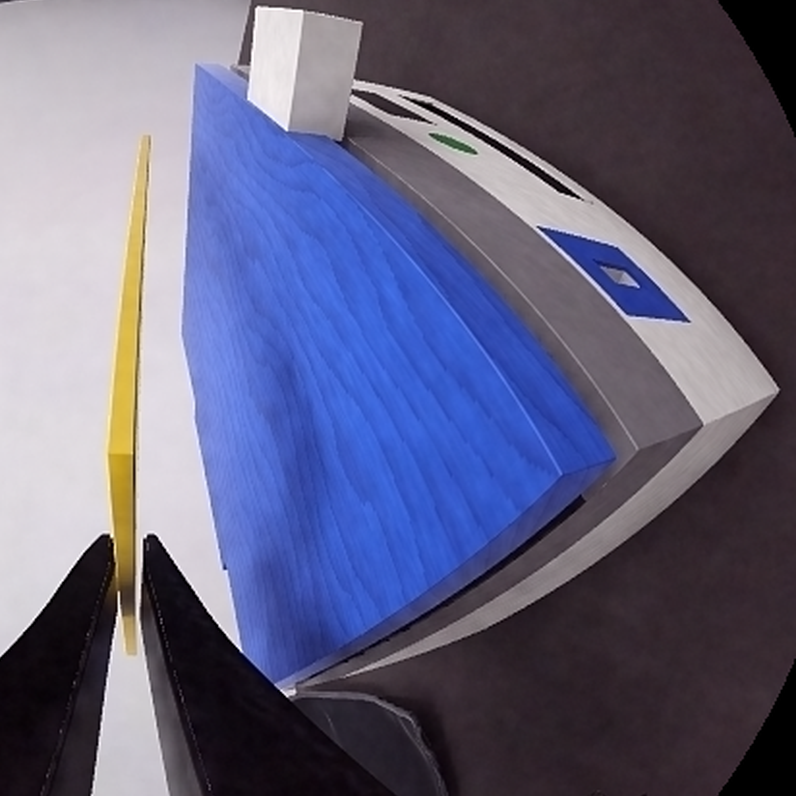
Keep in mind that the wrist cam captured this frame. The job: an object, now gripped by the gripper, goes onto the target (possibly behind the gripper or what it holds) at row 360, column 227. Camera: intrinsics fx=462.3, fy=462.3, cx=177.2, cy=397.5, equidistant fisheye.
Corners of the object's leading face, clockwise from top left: (150, 134), (136, 656), (134, 453), (141, 352)
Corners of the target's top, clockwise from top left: (194, 61), (567, 476), (245, 699), (180, 346)
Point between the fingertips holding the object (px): (130, 541)
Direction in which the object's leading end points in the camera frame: [1.00, 0.03, 0.08]
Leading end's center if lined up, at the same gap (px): (139, 365)
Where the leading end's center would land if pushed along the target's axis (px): (228, 365)
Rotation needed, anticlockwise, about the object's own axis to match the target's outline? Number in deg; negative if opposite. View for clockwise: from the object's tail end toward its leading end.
-2
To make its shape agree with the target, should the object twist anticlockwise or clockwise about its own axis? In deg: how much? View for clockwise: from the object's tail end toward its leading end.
Clockwise, 2°
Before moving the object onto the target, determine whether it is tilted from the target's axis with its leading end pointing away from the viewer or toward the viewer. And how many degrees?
Toward, 2°
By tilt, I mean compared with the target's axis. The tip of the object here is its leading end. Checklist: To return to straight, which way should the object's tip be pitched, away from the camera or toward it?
The tip should be pitched 2° away from the camera.
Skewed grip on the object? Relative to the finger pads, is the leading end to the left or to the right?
Right
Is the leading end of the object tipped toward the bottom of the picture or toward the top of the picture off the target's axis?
Down
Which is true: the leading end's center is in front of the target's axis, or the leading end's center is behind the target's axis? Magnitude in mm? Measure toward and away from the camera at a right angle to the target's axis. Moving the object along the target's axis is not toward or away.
Hard to tell from this view: somewhere between 7 mm in front and 4 mm behind. A closer look or another angle would help.
